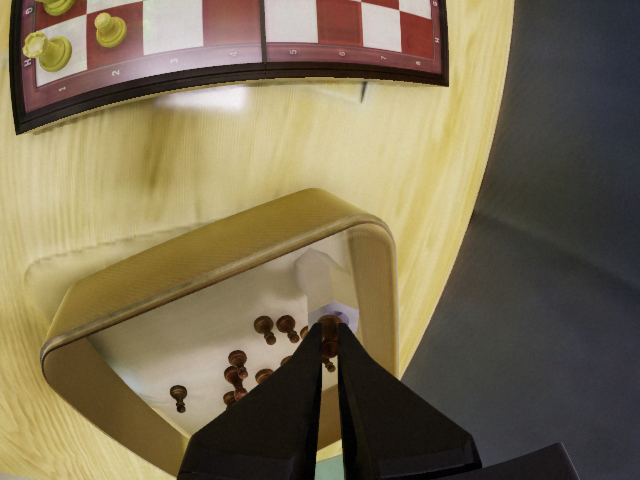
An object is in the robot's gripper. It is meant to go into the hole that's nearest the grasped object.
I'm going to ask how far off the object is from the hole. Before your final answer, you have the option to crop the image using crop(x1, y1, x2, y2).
crop(260, 260, 390, 390)
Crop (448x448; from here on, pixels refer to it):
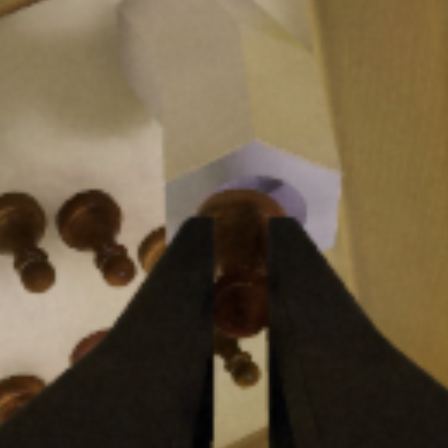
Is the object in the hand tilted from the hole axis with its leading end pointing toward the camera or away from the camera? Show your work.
If it were straight, the object would be seen about 45° from end-on
It's seen about 33° from end-on
Its rear end leans 45 - 33 = 12° toward the camera, so its leading end points away from the camera
Answer: away
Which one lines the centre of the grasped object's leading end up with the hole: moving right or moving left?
right
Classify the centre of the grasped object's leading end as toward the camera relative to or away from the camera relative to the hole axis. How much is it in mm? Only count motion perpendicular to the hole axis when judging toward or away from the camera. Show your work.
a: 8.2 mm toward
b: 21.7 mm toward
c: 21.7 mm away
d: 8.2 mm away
Leading end at [240, 229], hole at [252, 216]
Gap along the axis ≈ 10.5 mm
Pushed straight in, it lands at [234, 176]
Its miss has a component of 42.5 px toward the camera
Scale that way ≈ 5.19 px/mm
Offset = 42.5 / 5.19 = 8.2 mm
Answer: a
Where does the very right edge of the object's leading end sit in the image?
[291, 225]
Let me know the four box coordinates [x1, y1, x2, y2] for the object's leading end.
[189, 186, 291, 270]
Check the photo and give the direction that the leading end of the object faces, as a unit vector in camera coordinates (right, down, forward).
[0.03, -0.27, 0.96]
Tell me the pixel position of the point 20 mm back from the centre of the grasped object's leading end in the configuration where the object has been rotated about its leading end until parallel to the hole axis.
[252, 349]
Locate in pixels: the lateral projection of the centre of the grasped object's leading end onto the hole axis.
[259, 270]
